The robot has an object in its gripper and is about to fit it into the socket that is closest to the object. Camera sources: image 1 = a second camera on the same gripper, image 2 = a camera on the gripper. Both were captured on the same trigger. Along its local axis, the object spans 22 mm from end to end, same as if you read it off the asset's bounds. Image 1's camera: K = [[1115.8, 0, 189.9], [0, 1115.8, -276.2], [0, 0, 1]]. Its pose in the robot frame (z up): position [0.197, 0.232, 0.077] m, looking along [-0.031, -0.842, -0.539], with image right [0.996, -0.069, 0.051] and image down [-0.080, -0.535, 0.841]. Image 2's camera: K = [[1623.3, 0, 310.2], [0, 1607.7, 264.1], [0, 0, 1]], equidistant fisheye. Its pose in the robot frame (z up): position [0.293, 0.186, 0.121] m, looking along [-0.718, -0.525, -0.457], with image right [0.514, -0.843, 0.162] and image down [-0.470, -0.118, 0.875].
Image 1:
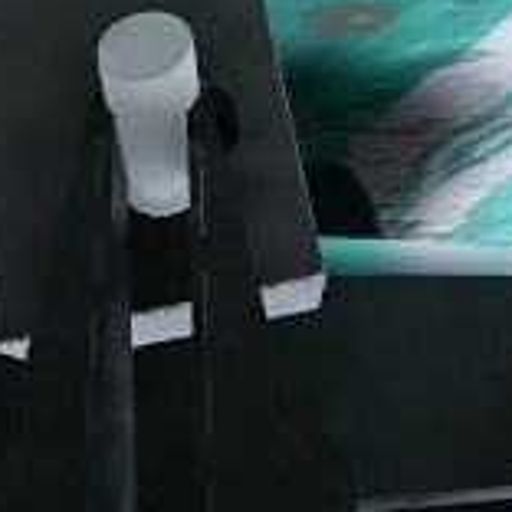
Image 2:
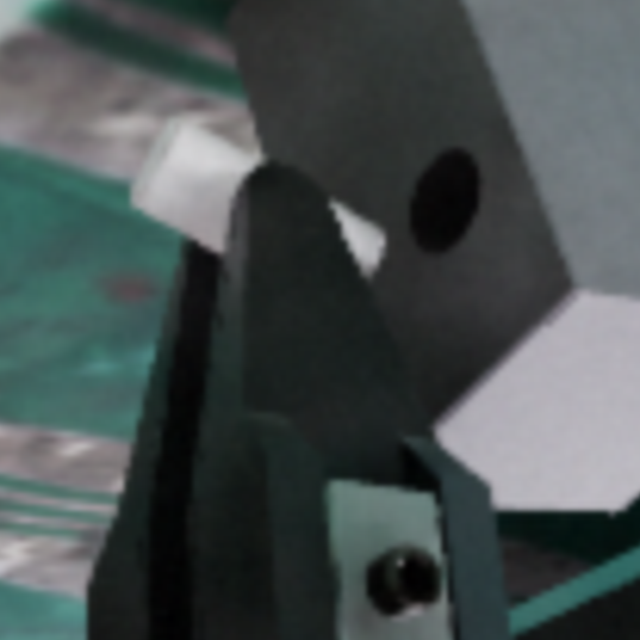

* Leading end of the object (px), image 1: (166, 181)
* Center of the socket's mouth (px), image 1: (191, 124)
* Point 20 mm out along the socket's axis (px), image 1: (178, 79)
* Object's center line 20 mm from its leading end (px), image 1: (136, 58)
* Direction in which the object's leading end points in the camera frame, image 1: [0.14, 0.83, 0.54]
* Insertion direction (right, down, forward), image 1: [0.07, 0.54, 0.84]
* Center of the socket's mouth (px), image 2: (444, 201)
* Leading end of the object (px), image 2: (358, 273)
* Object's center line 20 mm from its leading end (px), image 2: (169, 175)
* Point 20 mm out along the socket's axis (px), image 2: (268, 170)
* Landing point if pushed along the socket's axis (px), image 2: (447, 285)
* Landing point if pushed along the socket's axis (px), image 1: (174, 198)

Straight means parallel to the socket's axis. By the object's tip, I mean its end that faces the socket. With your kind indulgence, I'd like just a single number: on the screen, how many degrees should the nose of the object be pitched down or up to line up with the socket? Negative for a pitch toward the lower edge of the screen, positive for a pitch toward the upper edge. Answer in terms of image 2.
+18.2°

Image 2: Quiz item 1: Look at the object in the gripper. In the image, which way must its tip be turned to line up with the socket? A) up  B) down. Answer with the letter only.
A

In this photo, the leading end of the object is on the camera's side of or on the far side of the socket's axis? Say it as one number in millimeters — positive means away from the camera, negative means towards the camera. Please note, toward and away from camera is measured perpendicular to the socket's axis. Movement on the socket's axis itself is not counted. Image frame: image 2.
-2.6

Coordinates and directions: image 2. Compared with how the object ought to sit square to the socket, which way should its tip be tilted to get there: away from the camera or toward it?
Away from the camera

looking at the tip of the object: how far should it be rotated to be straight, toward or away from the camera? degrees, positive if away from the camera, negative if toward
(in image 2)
+17.1°

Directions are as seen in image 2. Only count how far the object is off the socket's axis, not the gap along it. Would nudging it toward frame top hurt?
No

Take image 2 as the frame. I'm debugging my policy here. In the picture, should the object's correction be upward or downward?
Upward

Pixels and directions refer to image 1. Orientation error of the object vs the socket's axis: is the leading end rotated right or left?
Right

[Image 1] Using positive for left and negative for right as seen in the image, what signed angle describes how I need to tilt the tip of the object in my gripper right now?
4.3°
